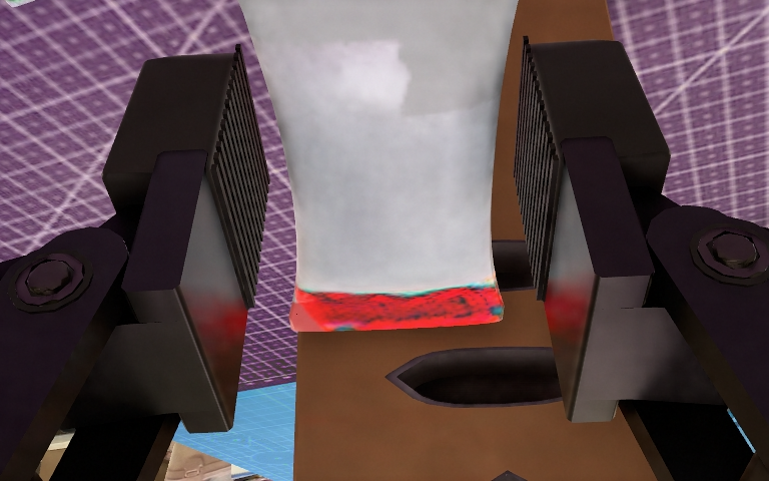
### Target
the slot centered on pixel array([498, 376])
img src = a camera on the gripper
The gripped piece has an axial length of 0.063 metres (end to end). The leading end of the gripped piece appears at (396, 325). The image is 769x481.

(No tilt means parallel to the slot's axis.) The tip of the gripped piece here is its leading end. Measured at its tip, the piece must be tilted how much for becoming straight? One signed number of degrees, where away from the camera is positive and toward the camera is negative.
+10°
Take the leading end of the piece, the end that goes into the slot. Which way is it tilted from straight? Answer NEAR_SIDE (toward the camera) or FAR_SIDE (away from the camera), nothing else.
NEAR_SIDE
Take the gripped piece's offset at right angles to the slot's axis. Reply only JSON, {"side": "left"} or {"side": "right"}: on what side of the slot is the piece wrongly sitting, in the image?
{"side": "left"}
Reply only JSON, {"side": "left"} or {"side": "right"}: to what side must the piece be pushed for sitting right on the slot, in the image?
{"side": "right"}
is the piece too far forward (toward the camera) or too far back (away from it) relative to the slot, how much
too far forward, 3 mm
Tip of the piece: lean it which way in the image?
Left
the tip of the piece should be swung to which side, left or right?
left
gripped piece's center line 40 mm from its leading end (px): (382, 87)
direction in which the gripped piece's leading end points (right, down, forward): [0.04, 0.63, 0.77]
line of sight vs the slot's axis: 20 degrees
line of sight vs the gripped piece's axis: 33 degrees
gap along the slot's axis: 2.2 cm
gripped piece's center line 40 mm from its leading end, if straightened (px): (390, 147)
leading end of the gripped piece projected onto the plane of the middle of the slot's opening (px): (398, 381)
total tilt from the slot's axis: 10 degrees
